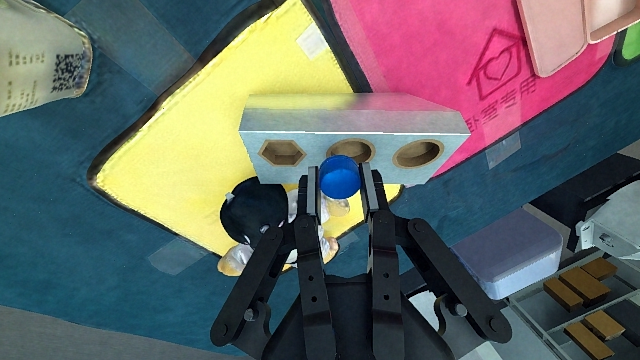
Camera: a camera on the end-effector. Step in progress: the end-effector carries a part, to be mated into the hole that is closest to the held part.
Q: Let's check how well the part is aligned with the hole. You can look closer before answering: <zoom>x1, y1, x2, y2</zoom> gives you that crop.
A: <zoom>270, 80, 410, 220</zoom>
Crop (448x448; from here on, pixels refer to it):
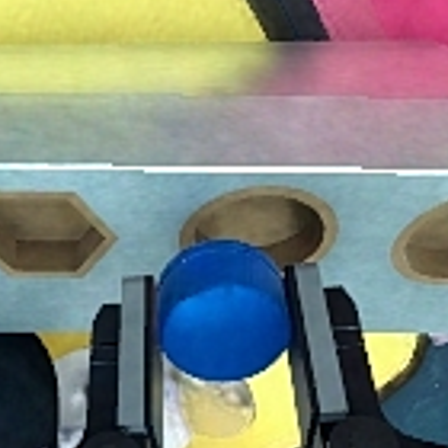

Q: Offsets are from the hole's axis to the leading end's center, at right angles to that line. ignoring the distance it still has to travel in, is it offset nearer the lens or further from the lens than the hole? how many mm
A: nearer the lens, 8 mm

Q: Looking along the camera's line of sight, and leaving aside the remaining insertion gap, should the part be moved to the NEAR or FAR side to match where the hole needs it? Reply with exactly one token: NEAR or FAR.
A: FAR

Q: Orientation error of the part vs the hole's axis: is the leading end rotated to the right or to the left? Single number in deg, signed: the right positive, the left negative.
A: -1

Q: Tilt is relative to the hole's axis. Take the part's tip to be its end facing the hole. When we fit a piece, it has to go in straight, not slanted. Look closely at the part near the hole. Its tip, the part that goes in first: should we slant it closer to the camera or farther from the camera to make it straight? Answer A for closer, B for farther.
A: A

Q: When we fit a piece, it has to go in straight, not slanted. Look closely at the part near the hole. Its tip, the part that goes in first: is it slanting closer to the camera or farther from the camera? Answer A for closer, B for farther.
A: B
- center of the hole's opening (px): (258, 239)
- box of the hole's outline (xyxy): [192, 195, 324, 276]
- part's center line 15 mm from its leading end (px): (223, 332)
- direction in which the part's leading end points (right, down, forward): [0.02, -0.65, 0.76]
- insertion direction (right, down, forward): [-0.02, -0.86, 0.51]
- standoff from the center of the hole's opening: 20 mm
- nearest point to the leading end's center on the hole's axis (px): (265, 304)
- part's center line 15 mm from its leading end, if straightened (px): (223, 346)
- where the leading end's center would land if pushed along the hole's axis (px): (214, 225)
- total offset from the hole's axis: 13 mm
